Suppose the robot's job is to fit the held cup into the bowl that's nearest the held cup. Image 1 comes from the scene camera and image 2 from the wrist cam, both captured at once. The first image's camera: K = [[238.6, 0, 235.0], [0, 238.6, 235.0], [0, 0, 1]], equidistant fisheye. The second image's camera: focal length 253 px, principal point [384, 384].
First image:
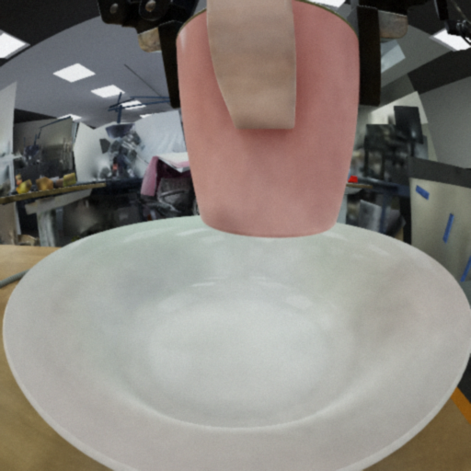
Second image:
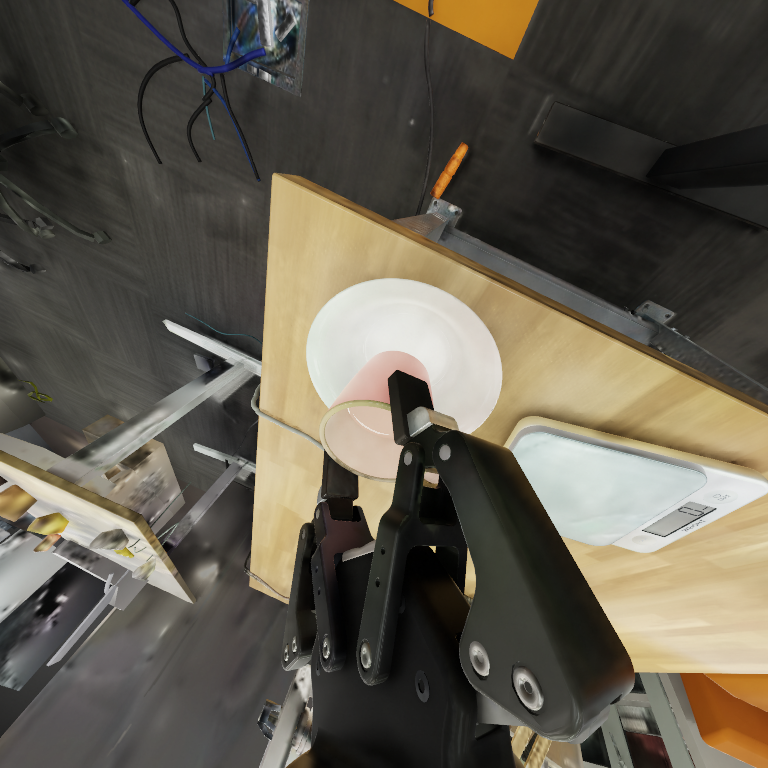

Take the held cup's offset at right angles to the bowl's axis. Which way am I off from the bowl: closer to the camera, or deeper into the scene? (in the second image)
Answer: Closer to the camera.
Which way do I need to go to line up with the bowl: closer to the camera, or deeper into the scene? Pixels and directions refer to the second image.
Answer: Deeper into the scene.
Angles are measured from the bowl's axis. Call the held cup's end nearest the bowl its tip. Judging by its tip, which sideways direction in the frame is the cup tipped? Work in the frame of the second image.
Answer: Left
